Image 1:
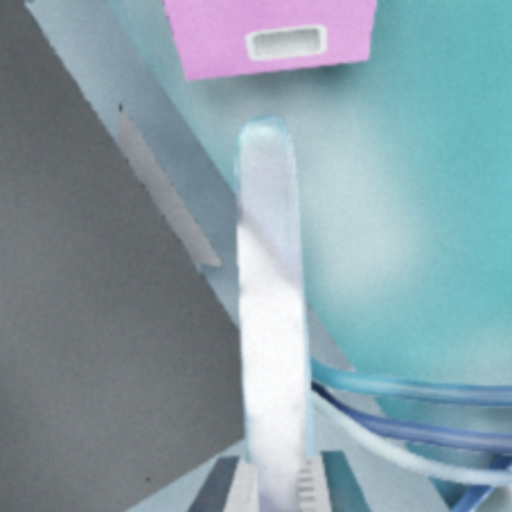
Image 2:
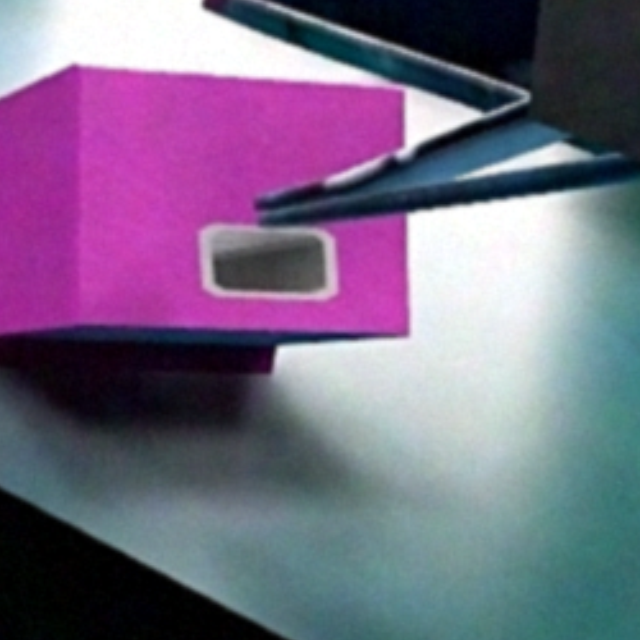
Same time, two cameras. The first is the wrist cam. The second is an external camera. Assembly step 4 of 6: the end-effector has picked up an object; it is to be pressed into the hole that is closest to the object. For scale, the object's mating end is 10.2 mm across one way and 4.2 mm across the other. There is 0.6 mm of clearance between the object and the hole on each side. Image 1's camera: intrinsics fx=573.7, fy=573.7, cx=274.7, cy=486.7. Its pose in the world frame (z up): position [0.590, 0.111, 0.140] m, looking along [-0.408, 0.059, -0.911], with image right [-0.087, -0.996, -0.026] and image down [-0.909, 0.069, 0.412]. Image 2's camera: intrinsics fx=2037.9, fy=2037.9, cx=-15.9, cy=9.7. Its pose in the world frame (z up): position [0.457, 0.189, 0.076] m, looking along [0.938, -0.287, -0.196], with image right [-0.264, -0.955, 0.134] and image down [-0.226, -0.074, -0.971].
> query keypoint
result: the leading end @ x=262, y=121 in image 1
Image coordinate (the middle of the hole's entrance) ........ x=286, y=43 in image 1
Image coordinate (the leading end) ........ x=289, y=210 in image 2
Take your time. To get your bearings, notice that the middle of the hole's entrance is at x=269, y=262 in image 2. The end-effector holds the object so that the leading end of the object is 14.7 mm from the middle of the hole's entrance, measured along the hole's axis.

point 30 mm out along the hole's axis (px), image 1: x=299, y=220
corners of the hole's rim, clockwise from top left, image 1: x=252, y=34, x=320, y=26, x=320, y=51, x=255, y=58
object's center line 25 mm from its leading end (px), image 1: x=271, y=273
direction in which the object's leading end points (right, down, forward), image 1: [-0.06, -1.00, 0.00]
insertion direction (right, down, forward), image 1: [-0.07, -1.00, -0.01]
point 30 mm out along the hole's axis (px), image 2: x=435, y=235
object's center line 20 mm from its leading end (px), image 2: x=404, y=182
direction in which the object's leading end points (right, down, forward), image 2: [-0.29, 0.19, 0.94]
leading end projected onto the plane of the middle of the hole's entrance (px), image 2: x=218, y=224
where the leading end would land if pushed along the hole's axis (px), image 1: x=256, y=32

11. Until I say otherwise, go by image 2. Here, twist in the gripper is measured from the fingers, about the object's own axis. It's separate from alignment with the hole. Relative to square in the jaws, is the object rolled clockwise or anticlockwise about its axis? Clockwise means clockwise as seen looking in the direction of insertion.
anticlockwise

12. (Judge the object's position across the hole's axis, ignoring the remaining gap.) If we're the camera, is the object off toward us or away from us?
toward us

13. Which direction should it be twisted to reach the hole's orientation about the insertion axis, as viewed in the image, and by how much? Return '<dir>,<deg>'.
clockwise,9

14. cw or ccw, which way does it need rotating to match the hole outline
cw
